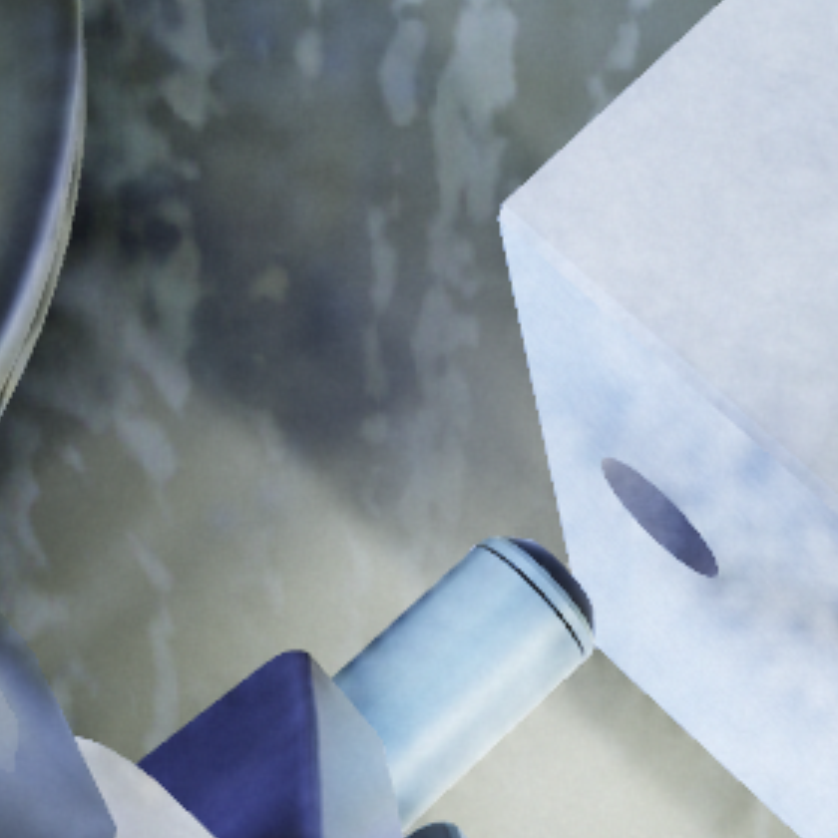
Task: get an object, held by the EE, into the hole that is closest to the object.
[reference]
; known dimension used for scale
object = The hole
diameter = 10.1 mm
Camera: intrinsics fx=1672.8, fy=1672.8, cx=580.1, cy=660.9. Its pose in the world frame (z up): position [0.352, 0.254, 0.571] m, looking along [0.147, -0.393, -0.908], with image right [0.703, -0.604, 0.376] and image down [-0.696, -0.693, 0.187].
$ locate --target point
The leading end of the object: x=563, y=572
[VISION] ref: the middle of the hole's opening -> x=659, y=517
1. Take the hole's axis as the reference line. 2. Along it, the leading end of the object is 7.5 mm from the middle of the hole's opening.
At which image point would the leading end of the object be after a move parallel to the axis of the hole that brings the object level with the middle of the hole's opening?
x=651, y=485

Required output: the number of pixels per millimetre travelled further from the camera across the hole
3.9

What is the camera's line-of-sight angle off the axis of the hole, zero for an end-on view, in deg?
76°

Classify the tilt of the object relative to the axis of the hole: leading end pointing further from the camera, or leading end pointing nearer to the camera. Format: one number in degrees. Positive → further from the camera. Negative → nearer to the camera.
3

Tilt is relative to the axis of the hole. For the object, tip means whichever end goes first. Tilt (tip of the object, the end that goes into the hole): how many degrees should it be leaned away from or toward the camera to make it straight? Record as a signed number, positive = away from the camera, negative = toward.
-3°

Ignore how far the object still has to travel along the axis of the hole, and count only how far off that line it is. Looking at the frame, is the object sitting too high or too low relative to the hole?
Too high

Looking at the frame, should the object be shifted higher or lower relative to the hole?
Lower

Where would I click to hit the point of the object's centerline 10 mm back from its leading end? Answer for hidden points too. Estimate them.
x=439, y=687

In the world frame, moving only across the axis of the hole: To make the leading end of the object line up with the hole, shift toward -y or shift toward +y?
-y

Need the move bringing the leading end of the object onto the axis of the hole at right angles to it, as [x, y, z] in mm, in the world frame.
[0.0, -3.1, -3.4]

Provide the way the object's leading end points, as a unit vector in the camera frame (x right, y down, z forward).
[0.71, -0.67, 0.21]

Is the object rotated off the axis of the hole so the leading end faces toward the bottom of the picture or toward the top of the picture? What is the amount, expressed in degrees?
Down, 1°

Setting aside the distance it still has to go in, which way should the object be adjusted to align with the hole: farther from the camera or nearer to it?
Farther

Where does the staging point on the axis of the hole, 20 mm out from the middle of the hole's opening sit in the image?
x=428, y=744

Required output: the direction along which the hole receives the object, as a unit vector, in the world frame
[1.00, 0.00, 0.00]

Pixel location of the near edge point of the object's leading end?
x=575, y=560

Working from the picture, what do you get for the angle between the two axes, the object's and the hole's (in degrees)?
4°
